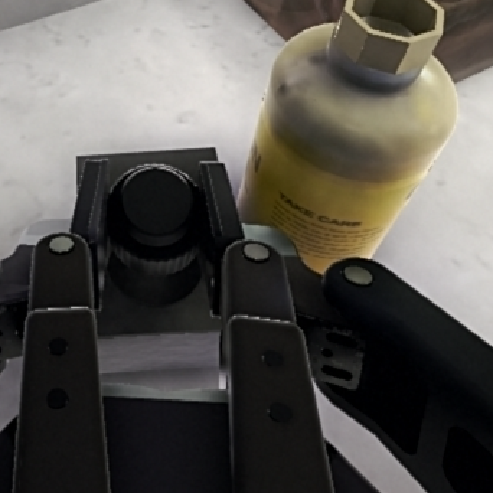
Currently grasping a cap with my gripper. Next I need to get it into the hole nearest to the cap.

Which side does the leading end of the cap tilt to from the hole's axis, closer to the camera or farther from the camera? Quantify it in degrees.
Farther, 8°

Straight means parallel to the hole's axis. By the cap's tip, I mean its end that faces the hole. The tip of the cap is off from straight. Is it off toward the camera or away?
away

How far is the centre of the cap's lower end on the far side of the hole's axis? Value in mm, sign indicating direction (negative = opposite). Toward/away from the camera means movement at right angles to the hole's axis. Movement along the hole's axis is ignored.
+2

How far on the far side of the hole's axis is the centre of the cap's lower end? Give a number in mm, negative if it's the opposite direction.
+2
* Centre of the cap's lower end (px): (154,227)
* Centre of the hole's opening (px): (154,254)
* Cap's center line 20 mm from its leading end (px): (156,200)
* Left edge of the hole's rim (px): (105,249)
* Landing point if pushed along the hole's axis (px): (153,248)
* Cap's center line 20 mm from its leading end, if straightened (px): (156,189)
